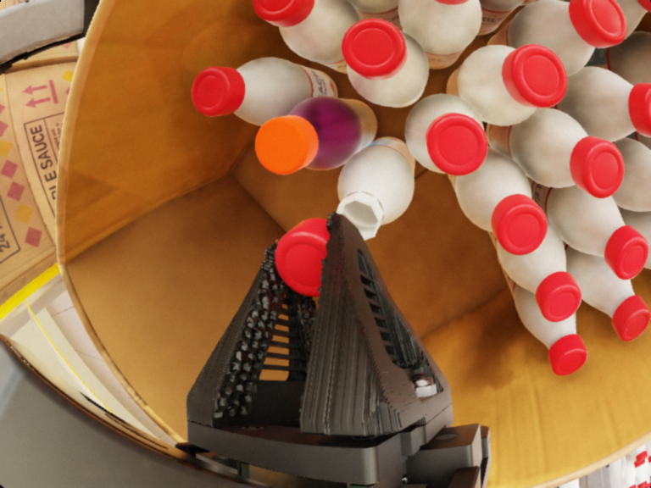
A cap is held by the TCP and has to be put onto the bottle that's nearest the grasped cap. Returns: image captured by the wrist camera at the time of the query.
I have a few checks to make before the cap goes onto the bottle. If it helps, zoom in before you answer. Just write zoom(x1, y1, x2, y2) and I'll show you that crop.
zoom(260, 170, 410, 320)
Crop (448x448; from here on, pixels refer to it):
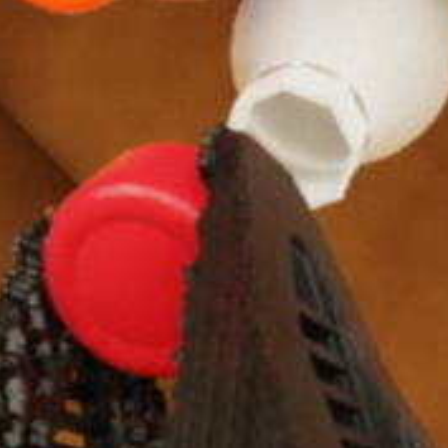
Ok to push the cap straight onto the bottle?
Not yet. Swing the cap's tail end 2° to the right and 4° toward the bottom of the picture, pivoting on its leading end. Move the cap 9.3 mm to the right and 2.9 mm toward the top of the picture. Then slide it straight on.
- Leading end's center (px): [178, 242]
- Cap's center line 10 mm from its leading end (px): [150, 273]
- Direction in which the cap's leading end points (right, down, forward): [0.34, -0.37, 0.86]
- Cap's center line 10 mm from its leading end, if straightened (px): [153, 279]
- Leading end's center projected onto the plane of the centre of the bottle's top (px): [235, 159]
